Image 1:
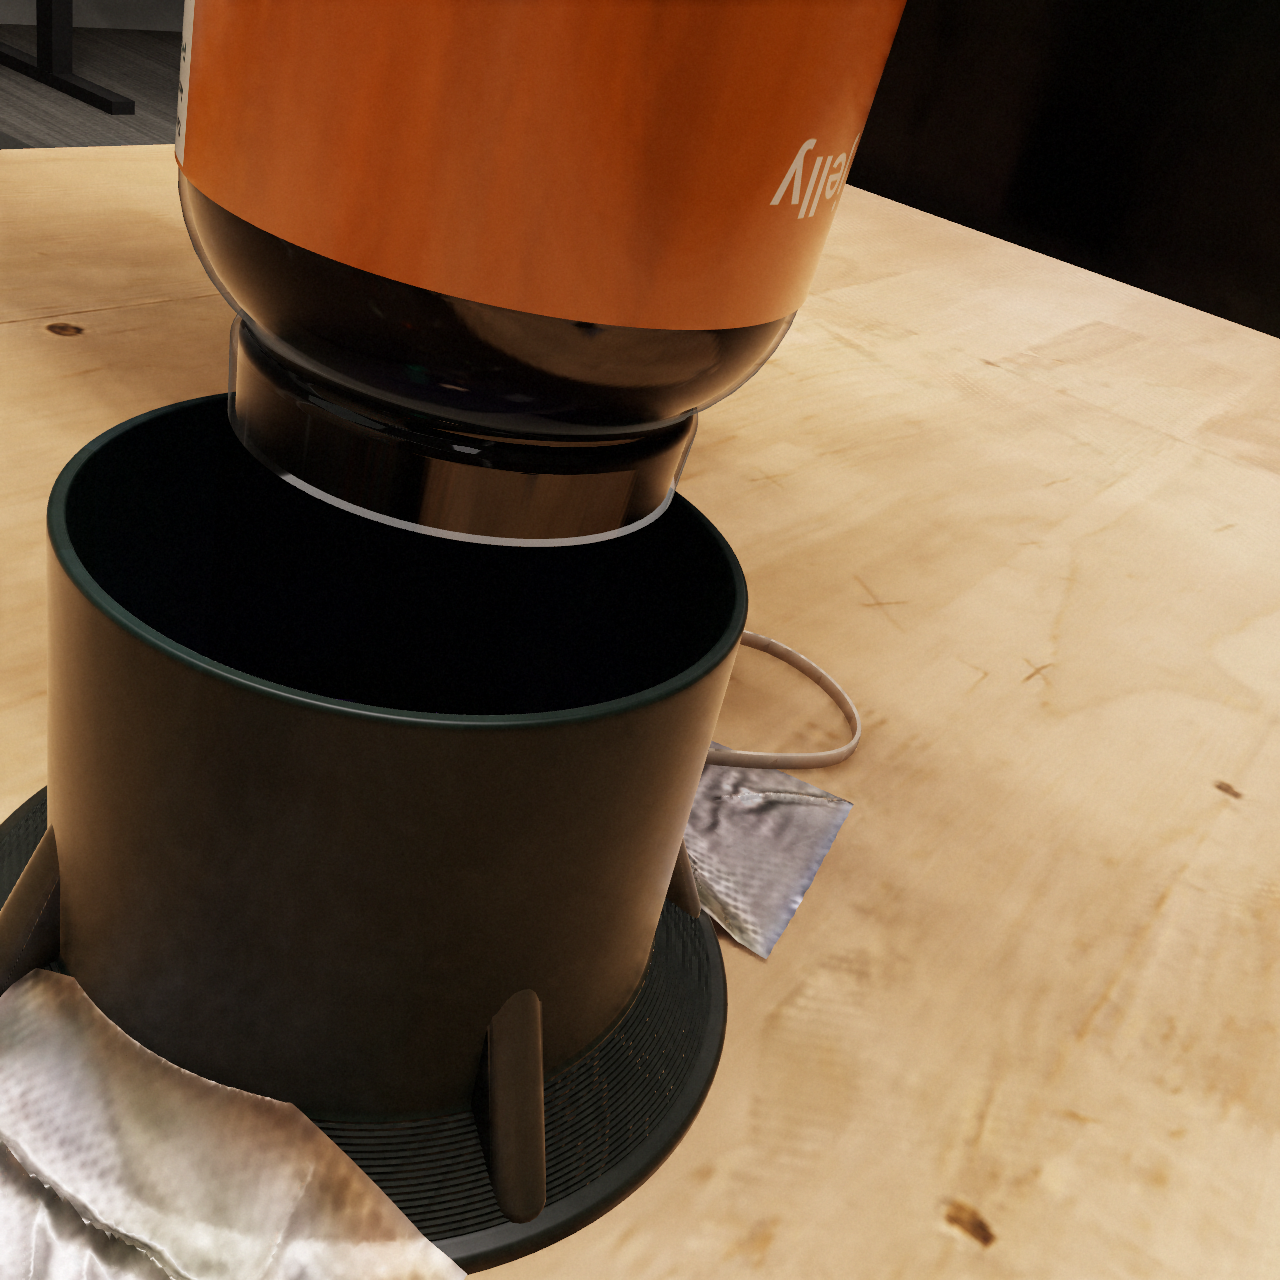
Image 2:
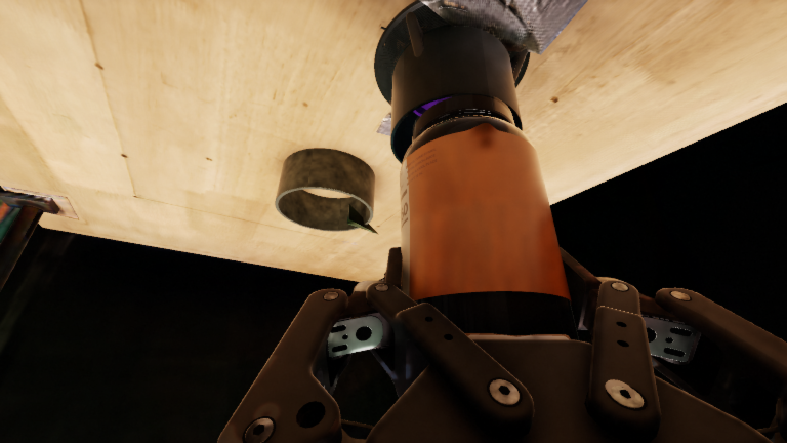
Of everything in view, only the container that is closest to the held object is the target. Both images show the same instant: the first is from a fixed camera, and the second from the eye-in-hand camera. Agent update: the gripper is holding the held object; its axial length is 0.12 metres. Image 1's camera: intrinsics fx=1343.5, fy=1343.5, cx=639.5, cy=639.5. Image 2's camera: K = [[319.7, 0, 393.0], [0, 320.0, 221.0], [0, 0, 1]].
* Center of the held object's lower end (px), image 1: (459, 436)
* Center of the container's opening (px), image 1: (419, 523)
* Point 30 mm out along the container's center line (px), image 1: (456, 272)
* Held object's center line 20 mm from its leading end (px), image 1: (487, 282)
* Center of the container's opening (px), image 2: (454, 143)
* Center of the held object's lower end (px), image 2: (461, 131)
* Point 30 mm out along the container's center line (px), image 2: (457, 185)
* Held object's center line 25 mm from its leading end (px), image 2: (465, 168)
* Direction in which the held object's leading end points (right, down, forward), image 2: [0.01, -0.90, 0.43]
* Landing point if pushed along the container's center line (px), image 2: (460, 125)
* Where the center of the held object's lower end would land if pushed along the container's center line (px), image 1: (454, 469)
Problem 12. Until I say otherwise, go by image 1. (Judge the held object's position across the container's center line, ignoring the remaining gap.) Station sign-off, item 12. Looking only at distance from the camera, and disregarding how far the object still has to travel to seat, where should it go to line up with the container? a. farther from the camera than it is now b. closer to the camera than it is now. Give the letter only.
b
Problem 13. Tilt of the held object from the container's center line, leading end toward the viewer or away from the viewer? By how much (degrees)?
Away, 0.2 degrees
